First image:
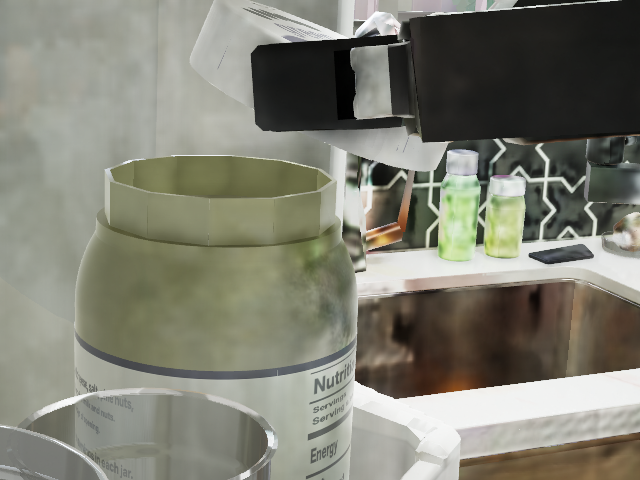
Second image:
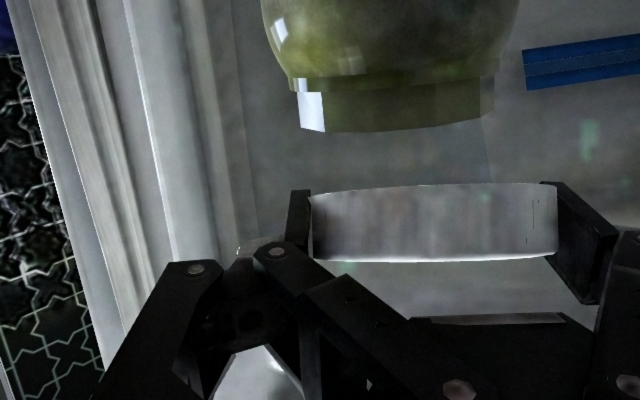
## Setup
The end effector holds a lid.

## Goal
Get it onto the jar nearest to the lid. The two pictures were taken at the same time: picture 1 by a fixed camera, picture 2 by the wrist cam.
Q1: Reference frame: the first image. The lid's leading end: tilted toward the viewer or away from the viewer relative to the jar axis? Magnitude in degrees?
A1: away, 4 degrees
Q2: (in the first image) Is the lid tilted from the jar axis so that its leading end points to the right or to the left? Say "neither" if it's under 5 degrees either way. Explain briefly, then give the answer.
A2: Leading end at (314, 111)
10 mm back along its center line: (329, 79)
If it were straight, that would be at (316, 76)
The difference has a component of 13.0 px to the right
At about 3.59 px/mm, that's 13.0 / 3.59 = 3.6 mm
Its tail end leans asin(3.6 / 10) = 21° that way, so its leading end points to the left
Final answer: left
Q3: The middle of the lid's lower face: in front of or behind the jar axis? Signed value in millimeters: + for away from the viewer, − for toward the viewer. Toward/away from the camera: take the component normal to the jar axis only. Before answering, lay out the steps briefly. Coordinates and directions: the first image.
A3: The first image: leading end at (314, 111), jar at (220, 174)
The second image: leading end at (425, 194), jar at (393, 115)
Let g be the gap along the axis, d the offset away from the first image's camera, and s the offset to the right in the first image
s ≈ 26.6 mm
In the first image it looks 18.0 mm out along the axis: 0.98 g + 0.19 d - 0.01 s = 18.0
In the second image it looks 8.5 mm across the axis (right is positive): -0.98 d - 0.21 s = 8.5
Solving: g = 21.4 mm, d = -14.4 mm
Final answer: -14.4
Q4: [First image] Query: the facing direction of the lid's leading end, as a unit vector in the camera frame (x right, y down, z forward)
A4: [-0.40, 0.88, 0.26]
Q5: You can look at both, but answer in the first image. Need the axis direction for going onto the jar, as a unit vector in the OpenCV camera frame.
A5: [-0.04, 0.97, 0.24]
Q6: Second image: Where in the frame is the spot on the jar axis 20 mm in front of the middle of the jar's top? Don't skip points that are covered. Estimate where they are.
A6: (396, 168)
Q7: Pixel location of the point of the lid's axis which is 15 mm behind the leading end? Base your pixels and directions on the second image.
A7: (427, 241)
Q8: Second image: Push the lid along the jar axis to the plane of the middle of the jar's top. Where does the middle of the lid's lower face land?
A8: (422, 127)
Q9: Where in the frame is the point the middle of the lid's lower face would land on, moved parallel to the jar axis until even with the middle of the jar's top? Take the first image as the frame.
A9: (312, 186)
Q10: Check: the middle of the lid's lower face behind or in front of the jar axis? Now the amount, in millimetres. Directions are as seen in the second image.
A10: in front, 28.8 mm
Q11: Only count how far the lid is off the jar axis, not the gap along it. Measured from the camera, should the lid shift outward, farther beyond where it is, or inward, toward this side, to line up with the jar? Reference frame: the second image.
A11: Outward
